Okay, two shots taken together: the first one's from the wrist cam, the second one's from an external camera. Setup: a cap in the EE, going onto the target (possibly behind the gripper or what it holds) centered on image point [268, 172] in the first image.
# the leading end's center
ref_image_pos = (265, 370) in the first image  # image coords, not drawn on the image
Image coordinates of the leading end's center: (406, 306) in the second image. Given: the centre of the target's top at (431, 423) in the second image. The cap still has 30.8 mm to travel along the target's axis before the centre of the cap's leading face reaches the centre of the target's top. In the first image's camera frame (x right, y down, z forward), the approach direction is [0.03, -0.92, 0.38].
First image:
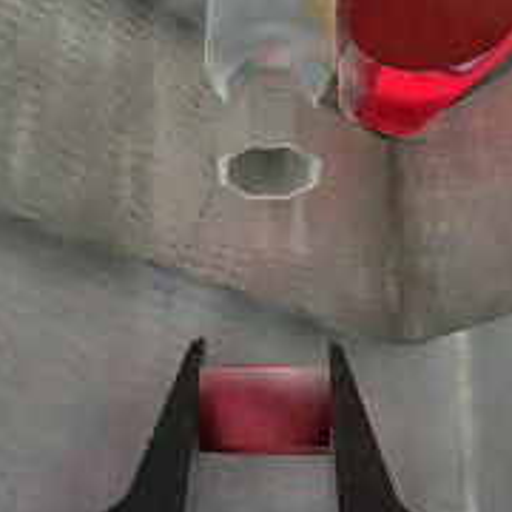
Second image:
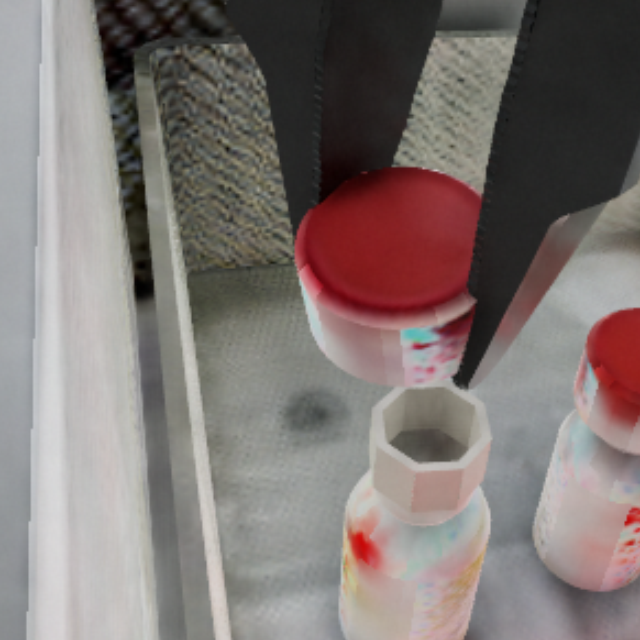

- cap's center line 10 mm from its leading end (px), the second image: (402, 252)
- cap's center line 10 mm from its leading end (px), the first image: (265, 433)
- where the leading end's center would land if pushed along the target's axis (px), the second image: (389, 465)
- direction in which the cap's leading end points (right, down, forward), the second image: [-0.03, 0.60, 0.80]
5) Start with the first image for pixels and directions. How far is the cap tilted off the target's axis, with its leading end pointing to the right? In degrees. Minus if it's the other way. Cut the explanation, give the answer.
0
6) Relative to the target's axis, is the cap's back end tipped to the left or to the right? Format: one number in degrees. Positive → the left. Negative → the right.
0
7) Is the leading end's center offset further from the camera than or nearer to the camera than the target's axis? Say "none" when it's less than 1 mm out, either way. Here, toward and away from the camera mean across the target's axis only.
further
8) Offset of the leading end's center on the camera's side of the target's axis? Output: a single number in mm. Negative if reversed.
-9.9
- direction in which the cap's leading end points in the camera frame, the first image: [0.01, -0.98, 0.18]
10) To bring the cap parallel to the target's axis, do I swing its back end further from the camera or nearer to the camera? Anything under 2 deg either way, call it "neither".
nearer
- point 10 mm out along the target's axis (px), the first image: (267, 226)
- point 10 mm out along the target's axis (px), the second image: (438, 377)
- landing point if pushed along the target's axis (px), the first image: (268, 204)
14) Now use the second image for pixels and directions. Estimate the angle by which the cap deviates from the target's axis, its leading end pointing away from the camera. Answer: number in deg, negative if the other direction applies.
+11
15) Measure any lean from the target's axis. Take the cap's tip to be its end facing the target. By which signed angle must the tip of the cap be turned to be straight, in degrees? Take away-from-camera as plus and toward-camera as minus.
-11°
